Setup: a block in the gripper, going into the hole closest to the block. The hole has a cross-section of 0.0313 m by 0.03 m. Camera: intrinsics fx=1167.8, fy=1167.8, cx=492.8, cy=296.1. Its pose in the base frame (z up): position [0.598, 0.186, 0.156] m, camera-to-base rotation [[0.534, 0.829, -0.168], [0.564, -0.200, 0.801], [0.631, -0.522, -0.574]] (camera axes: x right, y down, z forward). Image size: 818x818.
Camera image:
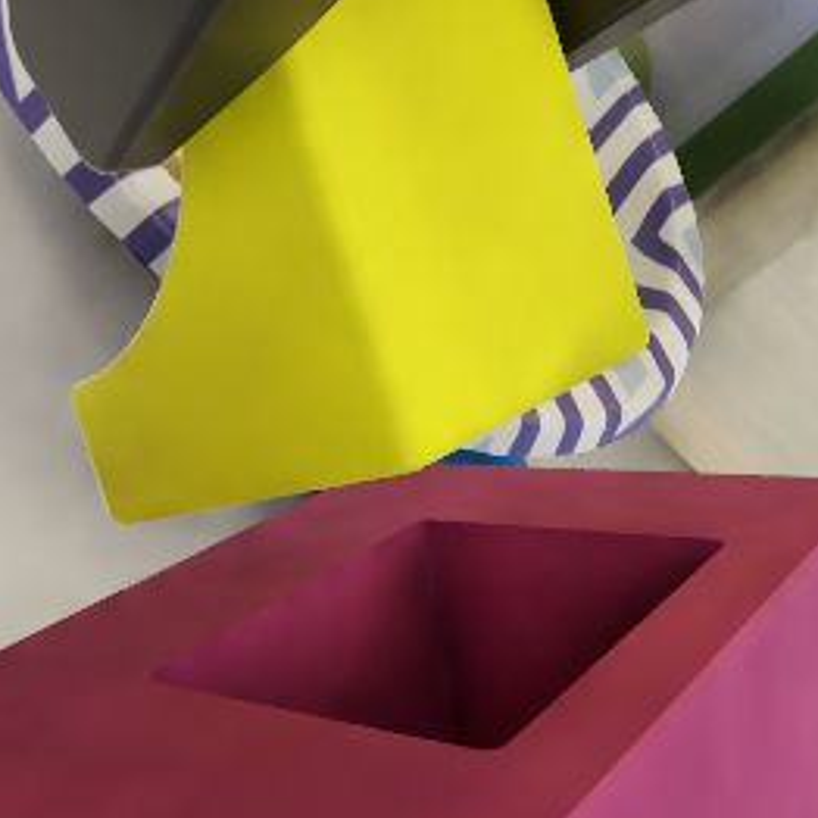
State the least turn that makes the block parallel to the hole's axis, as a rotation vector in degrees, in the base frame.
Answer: [0, 10, 0]
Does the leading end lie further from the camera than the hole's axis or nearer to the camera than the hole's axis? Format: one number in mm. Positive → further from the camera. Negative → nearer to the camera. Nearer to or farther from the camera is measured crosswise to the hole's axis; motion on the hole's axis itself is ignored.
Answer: +1.0
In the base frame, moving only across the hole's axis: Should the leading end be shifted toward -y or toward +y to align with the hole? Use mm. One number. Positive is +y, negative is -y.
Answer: +0.3
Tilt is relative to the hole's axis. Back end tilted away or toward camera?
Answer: away
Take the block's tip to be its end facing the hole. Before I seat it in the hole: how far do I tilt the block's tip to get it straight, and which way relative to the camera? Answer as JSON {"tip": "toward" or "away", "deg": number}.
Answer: {"tip": "away", "deg": 6}
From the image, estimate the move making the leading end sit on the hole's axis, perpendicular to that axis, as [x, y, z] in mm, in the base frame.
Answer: [0.9, 0.3, 1.7]
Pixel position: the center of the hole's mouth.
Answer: [449, 606]
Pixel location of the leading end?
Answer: [395, 435]
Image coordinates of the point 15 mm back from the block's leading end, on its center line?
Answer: [331, 233]
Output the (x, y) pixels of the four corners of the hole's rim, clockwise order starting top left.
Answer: [141, 679], [421, 518], [730, 540], [496, 754]
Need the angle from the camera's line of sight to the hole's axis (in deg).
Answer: 68
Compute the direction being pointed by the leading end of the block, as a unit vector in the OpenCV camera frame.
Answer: [0.30, 0.95, 0.03]
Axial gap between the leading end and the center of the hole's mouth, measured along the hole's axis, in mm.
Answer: 12.8 mm
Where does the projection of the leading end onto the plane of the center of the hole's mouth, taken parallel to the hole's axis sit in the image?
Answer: [426, 605]
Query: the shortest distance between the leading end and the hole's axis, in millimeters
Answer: 1.9
